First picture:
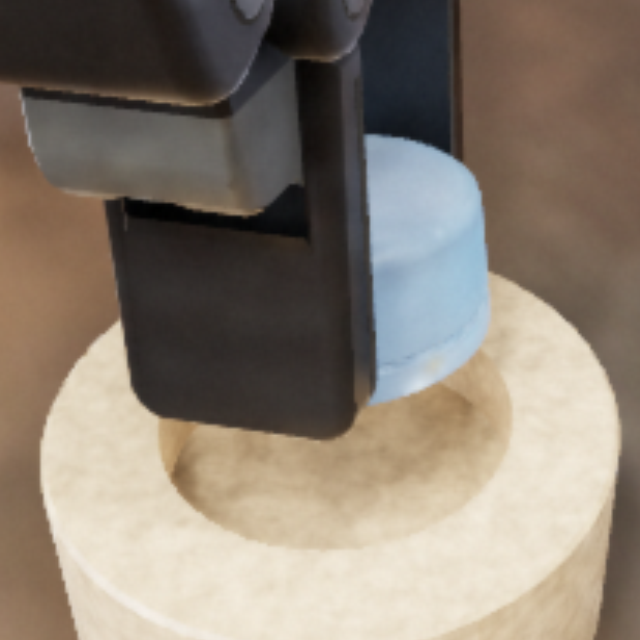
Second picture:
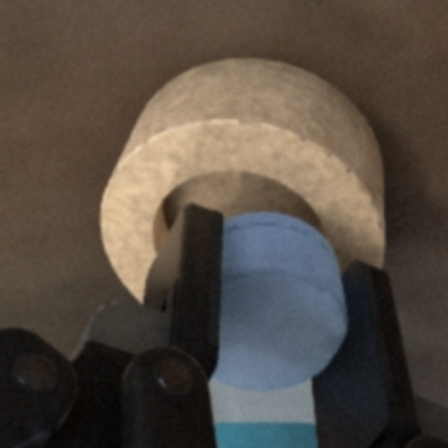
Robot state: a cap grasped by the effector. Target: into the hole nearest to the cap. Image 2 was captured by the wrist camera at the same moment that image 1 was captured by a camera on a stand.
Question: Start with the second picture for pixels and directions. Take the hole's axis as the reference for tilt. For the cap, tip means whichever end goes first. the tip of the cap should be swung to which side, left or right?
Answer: right

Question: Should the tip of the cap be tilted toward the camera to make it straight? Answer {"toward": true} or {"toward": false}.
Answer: {"toward": true}

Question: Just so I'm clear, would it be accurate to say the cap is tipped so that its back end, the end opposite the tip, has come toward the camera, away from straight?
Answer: Yes

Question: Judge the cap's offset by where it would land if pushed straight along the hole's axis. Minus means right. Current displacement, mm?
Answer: -5 mm

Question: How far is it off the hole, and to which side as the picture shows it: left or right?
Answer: 5 mm to the right

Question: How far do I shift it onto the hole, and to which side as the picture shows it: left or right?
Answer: 5 mm to the left
